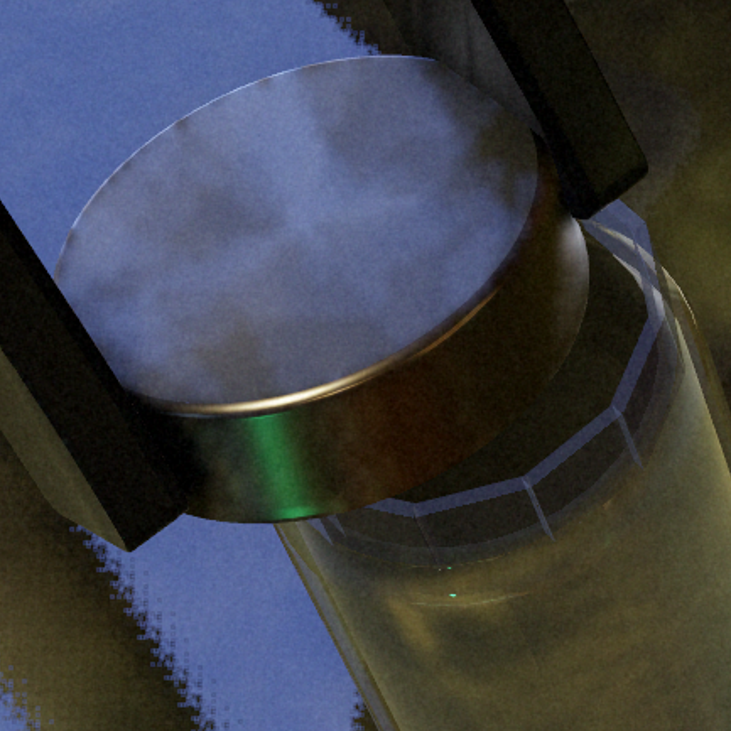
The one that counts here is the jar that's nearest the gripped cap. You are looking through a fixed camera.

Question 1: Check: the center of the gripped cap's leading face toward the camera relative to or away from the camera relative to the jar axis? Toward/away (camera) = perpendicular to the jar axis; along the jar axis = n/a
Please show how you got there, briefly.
Bottom at [336, 334], jar at [442, 324]
Gap along the axis ≈ 7.1 mm
Pushed straight on, it lands at [358, 379]
Its miss has a component of 15.0 px toward the camera
Scale that way ≈ 9.18 px/mm
Offset = 15.0 / 9.18 = 1.6 mm
So: toward
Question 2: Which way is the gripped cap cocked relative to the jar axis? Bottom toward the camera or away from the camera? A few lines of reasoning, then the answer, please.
Bottom at [336, 334]
10 mm back along its center line: [302, 249]
If it were straight, that would be at [305, 268]
The difference has a component of 21.4 px away from the camera
At about 9.31 px/mm, that's 21.4 / 9.31 = 2.3 mm
Its back end leans asin(2.3 / 10) = 13° that way, so its bottom points toward the camera
So: toward
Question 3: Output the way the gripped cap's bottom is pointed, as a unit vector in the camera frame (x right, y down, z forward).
[0.34, 0.68, 0.65]
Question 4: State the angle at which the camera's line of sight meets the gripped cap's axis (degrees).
51°
